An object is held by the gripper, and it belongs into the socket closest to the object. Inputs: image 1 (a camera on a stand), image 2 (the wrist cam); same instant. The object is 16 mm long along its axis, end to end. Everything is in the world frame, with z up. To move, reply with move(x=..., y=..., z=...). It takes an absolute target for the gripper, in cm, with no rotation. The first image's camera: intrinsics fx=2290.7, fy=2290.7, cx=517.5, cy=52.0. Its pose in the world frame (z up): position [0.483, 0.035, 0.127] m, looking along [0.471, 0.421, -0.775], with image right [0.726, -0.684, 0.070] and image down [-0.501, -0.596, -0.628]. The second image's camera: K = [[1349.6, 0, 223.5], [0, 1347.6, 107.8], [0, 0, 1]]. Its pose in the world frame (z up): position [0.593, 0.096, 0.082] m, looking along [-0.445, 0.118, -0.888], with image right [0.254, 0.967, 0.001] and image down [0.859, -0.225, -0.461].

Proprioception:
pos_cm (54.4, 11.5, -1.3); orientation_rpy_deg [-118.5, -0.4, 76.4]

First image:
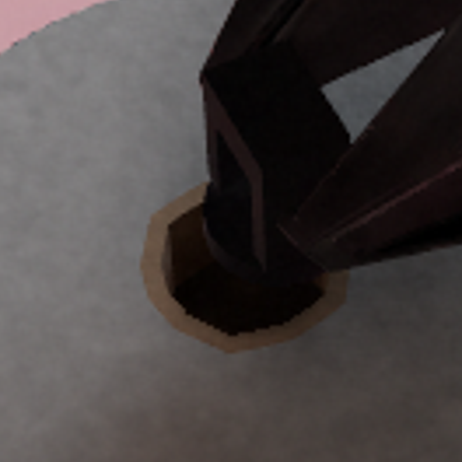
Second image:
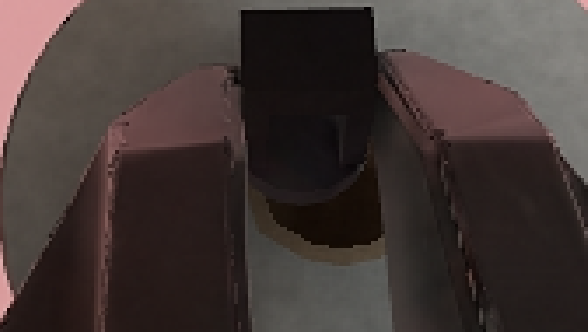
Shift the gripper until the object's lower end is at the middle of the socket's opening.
move(x=54.4, y=11.9, z=-2.2)
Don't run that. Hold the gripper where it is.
move(x=54.4, y=11.5, z=-1.3)
